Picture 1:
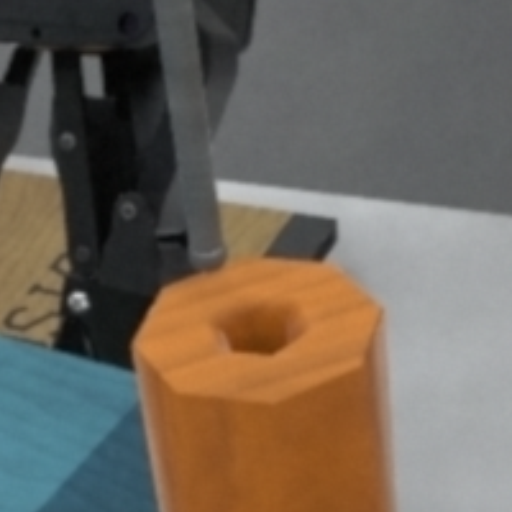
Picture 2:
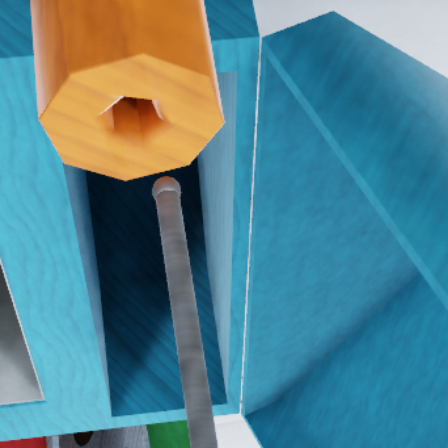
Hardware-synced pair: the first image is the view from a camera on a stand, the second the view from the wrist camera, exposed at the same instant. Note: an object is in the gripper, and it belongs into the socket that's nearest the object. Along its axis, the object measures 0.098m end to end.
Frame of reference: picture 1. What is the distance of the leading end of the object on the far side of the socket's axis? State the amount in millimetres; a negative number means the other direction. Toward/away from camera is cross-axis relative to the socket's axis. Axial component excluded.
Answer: -1

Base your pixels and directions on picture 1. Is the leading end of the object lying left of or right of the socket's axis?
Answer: left

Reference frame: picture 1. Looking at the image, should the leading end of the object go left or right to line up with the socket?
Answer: right

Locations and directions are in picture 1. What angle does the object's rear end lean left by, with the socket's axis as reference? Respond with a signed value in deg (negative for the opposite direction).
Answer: 1
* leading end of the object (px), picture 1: (210, 269)
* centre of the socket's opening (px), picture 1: (257, 324)
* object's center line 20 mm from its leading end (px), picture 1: (182, 71)
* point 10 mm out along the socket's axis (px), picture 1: (247, 234)
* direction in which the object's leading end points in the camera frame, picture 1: [0.12, 0.78, 0.62]
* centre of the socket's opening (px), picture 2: (133, 123)
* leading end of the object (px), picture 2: (164, 179)
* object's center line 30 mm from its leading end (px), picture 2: (196, 390)
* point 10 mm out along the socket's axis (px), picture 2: (141, 185)
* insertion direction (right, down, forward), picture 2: [-0.14, -0.88, 0.45]
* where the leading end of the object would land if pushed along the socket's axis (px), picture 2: (158, 133)
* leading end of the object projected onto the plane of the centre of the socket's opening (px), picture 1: (219, 337)

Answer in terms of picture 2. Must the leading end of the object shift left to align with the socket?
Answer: yes

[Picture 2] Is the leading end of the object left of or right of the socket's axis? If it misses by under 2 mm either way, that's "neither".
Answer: right
